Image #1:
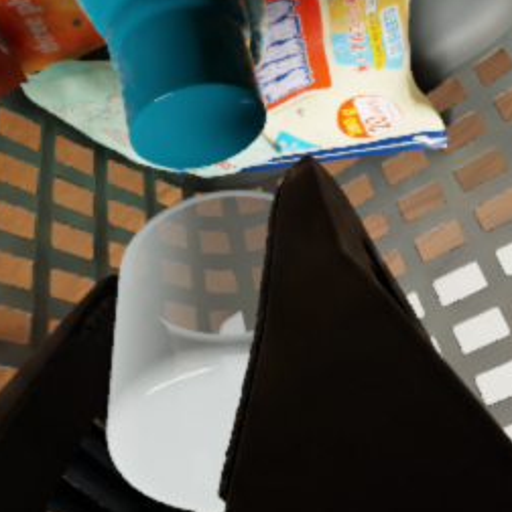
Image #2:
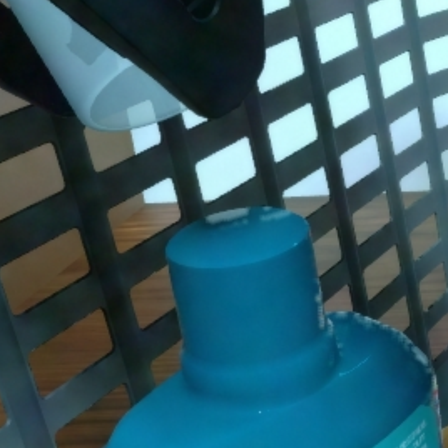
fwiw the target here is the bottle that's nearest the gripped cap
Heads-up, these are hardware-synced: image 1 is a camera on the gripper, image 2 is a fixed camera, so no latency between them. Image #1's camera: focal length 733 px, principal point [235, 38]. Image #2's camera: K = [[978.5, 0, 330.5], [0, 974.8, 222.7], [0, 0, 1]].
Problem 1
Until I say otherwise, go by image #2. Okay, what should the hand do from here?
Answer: Swing the gripped cap's rear end 15.3° right and 9.5° to the far side, pivoting on its leading end. Shift the gripped cap 5.7 mm right. Then guide it straight on.
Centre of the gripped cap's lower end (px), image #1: [230, 269]
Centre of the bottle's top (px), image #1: [200, 133]
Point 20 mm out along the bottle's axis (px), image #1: [220, 230]
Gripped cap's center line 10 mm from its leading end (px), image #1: [236, 325]
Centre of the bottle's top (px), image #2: [236, 231]
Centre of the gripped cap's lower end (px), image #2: [172, 75]
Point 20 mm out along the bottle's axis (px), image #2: [216, 124]
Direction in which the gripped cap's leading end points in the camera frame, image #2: [0.36, 0.77, 0.53]
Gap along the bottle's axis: 29.7 mm
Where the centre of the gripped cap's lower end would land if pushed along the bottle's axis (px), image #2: [204, 240]
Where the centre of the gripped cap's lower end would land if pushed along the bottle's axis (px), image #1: [197, 114]
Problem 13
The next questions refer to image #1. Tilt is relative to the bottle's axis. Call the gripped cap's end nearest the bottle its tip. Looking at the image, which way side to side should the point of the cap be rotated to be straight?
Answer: Left
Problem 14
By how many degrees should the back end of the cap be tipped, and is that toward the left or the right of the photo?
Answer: 5.2°, toward the right.
